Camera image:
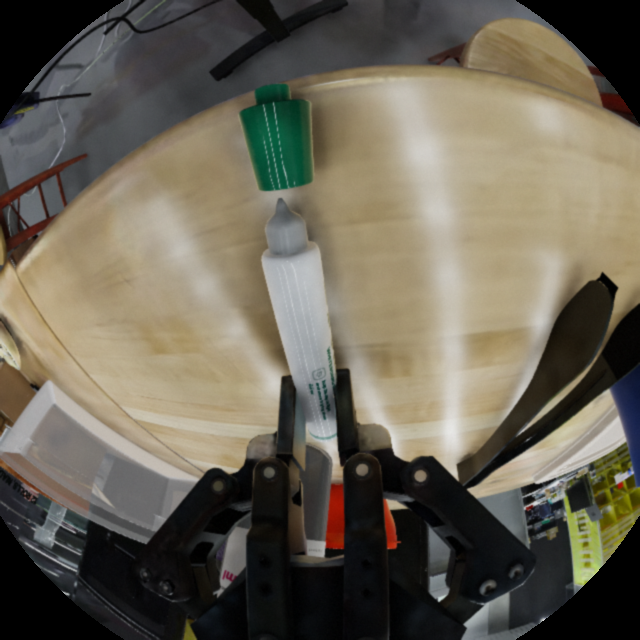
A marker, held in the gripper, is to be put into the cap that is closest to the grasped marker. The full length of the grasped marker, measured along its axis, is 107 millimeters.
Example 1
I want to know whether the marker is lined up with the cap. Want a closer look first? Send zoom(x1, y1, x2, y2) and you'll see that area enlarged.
zoom(160, 100, 380, 320)
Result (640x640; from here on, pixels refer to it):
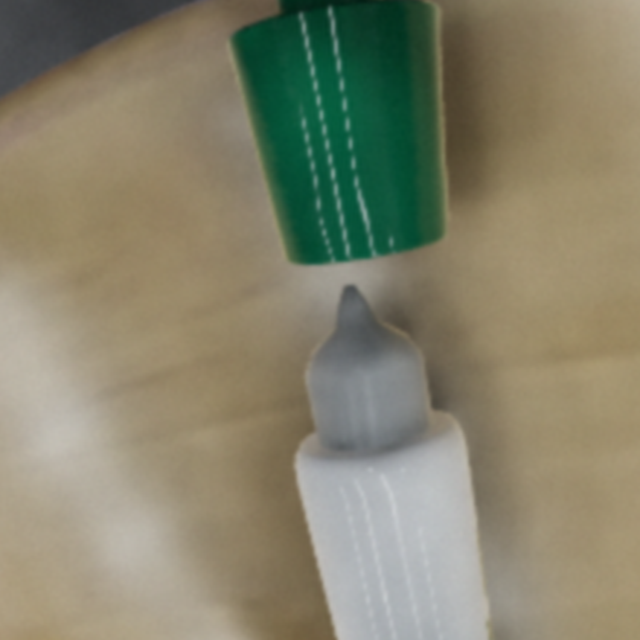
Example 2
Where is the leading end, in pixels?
[348, 285]
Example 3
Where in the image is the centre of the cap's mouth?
[367, 245]
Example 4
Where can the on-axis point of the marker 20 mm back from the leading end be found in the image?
[384, 475]
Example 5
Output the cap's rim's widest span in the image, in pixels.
150
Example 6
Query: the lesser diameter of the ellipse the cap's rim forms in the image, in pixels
22
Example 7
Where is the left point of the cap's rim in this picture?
[292, 259]
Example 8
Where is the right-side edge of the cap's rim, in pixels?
[441, 234]
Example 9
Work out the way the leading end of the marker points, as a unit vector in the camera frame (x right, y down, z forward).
[-0.13, -0.83, -0.54]
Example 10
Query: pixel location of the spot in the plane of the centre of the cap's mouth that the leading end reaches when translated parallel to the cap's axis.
[342, 247]
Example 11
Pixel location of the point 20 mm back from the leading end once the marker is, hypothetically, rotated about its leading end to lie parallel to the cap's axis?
[381, 467]
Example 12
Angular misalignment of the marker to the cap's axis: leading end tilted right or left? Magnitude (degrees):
0 degrees
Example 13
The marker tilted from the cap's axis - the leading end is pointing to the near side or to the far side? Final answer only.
Far side
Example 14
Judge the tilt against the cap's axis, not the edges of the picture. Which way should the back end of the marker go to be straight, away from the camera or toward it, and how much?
Away from the camera, 7 degrees.
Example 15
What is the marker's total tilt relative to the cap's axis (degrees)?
7
